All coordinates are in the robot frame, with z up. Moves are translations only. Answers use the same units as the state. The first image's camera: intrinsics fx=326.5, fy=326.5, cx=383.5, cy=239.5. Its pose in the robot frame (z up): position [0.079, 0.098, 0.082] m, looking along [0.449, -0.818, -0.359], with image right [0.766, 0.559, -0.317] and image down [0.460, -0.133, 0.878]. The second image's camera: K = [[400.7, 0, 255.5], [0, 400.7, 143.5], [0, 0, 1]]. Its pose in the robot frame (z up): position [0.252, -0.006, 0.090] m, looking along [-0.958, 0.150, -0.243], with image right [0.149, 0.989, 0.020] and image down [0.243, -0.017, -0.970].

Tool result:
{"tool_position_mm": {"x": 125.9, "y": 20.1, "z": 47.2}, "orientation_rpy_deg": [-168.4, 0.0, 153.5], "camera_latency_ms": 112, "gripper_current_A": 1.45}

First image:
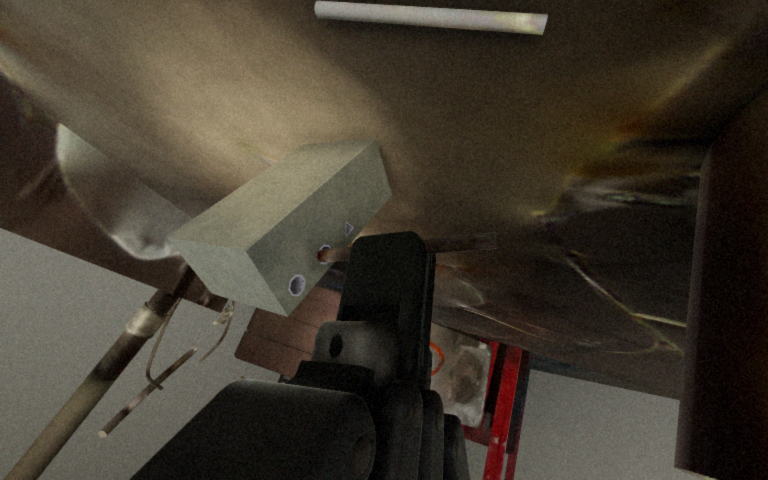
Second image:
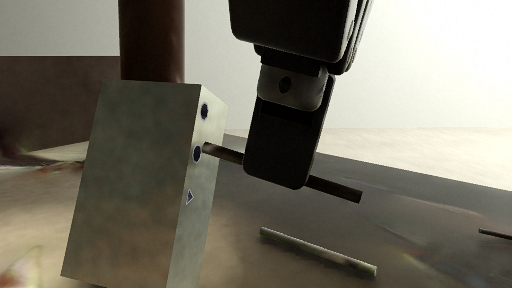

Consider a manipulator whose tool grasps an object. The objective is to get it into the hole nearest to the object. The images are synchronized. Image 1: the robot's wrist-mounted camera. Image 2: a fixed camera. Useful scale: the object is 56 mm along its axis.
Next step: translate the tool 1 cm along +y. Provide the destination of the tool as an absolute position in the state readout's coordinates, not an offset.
{"x": 125.9, "y": 30.1, "z": 47.2}
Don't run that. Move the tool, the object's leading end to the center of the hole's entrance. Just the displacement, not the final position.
{"x": 2.0, "y": -2.6, "z": -1.8}
